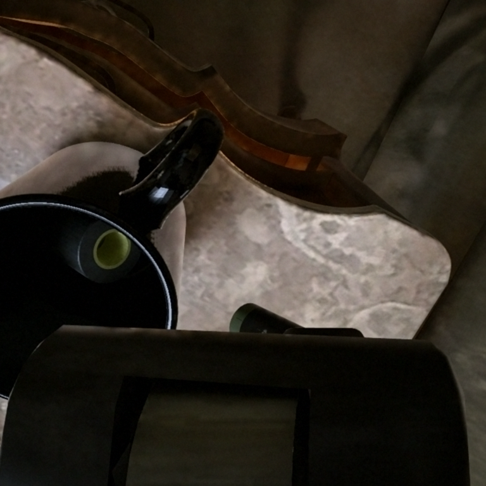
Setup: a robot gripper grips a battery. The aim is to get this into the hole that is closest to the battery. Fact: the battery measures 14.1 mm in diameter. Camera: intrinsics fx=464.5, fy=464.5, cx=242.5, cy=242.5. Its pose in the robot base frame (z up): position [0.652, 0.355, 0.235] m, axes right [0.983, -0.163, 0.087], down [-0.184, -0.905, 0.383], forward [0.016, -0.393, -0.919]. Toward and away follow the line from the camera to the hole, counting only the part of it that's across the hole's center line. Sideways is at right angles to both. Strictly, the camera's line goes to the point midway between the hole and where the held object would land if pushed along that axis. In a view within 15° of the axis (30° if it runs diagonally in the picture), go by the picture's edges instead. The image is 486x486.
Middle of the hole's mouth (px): (112,249)
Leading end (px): (242,321)
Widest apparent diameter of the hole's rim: 36 px
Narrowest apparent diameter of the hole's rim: 29 px
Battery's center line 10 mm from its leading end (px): (262,332)
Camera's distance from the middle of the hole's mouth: 20.7 cm
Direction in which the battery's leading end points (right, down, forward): [-0.65, -0.22, 0.73]
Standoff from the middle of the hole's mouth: 74.5 mm
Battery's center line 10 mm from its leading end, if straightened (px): (265,333)
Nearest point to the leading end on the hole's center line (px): (237,318)
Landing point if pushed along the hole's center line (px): (118,252)

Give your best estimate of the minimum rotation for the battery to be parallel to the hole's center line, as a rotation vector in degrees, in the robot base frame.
[6, 5, -4]

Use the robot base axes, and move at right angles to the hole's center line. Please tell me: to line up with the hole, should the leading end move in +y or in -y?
+y

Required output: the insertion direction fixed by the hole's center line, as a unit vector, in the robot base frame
[-0.65, 0.15, -0.75]

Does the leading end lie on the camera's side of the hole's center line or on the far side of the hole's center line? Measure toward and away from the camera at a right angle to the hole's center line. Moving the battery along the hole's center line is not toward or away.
Far side

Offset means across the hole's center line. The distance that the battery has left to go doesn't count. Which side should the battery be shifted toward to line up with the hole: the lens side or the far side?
the lens side

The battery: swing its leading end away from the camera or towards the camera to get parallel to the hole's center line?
Towards
